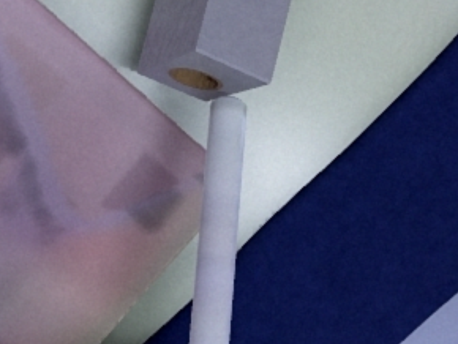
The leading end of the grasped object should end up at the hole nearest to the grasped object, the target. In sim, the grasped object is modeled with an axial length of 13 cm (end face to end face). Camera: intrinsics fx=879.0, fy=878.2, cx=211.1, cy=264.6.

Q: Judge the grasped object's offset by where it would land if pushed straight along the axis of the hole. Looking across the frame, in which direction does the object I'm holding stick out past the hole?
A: To the right.

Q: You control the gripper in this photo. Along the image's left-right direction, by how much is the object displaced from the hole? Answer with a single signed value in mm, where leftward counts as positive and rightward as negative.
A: -7.6 mm

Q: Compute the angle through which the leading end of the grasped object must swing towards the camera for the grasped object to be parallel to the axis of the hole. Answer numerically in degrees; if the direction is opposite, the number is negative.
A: +9

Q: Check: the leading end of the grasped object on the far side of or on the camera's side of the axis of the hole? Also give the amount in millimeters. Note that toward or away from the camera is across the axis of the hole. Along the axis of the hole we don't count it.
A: 0.8 mm to the camera's side

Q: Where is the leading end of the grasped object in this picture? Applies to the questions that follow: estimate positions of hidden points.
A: (229, 101)

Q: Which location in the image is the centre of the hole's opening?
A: (195, 79)

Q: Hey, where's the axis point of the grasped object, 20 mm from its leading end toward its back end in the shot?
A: (221, 196)

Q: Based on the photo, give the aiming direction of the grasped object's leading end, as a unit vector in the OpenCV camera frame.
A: [0.08, -0.96, 0.25]

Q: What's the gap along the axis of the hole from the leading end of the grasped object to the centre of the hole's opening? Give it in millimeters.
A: 2.8 mm

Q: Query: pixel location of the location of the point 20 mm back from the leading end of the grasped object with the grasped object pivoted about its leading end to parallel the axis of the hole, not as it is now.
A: (205, 197)

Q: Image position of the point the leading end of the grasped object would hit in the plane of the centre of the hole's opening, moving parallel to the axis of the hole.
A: (232, 87)
